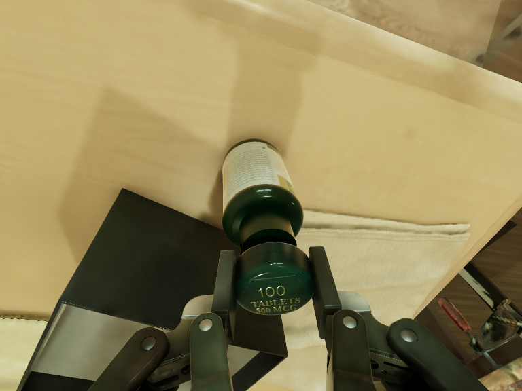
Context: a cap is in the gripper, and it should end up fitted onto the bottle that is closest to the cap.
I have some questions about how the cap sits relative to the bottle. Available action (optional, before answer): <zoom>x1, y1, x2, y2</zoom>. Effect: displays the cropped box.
<zoom>210, 210, 330, 330</zoom>
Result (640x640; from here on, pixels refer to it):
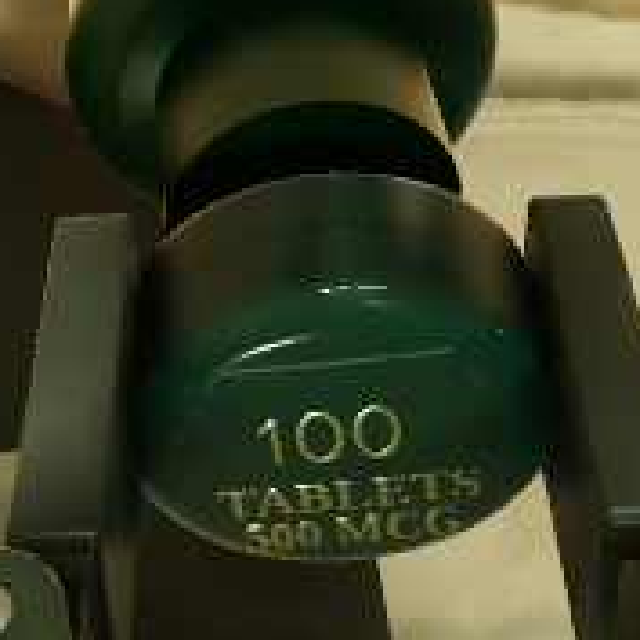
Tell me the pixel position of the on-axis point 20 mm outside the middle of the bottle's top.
(345, 373)
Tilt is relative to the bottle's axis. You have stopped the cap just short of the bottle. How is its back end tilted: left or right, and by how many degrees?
Left, 4°
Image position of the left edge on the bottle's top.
(165, 245)
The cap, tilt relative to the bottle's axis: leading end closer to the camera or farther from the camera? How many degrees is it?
Closer, 1°
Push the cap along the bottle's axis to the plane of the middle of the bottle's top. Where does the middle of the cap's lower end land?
(316, 236)
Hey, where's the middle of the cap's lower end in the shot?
(331, 310)
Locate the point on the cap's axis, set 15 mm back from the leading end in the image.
(344, 444)
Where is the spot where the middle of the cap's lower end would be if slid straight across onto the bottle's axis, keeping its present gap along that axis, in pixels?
(329, 289)
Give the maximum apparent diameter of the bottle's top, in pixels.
301 px
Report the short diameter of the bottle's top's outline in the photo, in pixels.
213 px
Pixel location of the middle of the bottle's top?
(314, 216)
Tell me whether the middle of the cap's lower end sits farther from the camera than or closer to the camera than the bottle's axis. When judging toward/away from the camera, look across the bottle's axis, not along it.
Farther
